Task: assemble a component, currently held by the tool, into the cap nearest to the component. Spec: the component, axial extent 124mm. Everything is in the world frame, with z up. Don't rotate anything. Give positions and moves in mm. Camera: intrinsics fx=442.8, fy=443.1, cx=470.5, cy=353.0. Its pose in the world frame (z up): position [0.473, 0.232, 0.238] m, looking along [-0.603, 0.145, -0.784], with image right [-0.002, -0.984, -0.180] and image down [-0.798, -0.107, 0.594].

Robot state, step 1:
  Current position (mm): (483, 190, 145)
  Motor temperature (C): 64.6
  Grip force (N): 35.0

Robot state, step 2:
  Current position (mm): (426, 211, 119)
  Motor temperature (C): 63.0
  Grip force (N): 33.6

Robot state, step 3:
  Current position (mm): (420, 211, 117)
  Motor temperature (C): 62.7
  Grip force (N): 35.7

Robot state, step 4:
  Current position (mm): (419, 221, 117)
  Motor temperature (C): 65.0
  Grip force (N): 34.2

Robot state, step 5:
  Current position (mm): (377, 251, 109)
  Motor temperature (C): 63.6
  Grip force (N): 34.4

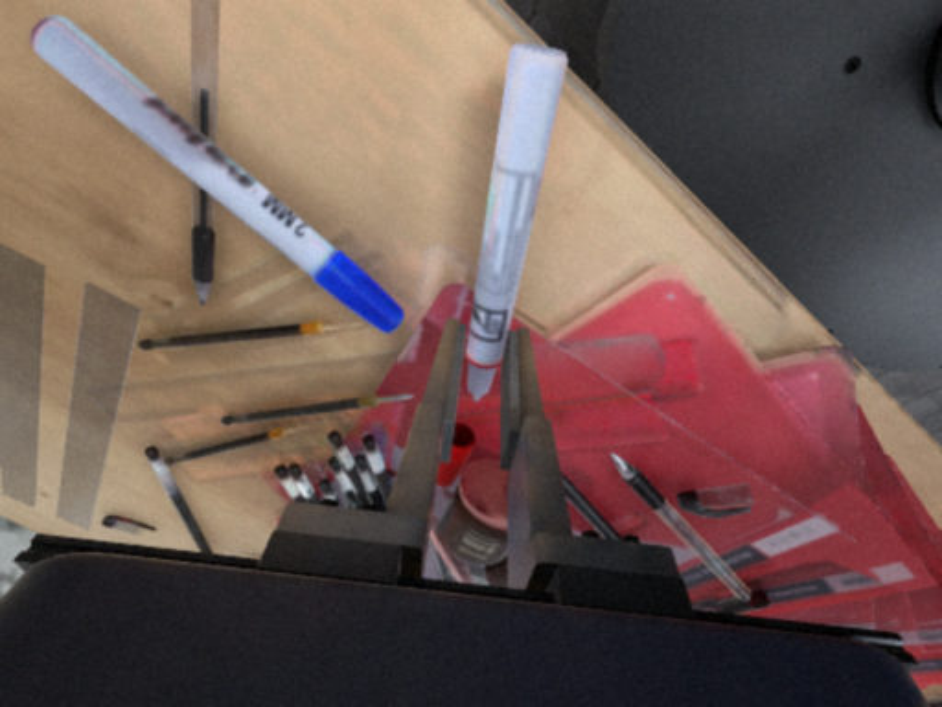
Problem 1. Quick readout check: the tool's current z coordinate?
109 mm
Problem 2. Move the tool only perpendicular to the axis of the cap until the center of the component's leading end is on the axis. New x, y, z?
(377, 251, 104)
